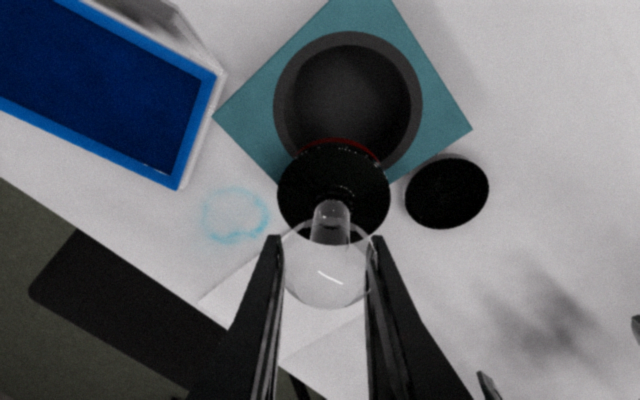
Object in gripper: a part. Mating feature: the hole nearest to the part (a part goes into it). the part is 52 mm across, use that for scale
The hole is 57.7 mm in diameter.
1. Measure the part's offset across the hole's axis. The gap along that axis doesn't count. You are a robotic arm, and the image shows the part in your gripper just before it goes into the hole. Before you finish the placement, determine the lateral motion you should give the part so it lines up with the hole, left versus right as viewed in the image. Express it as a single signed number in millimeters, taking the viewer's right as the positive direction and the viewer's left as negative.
+4.6 mm
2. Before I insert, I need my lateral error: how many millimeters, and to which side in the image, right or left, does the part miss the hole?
4.6 mm, left
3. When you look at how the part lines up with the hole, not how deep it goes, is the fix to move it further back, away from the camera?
No
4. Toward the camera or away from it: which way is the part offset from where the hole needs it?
Away
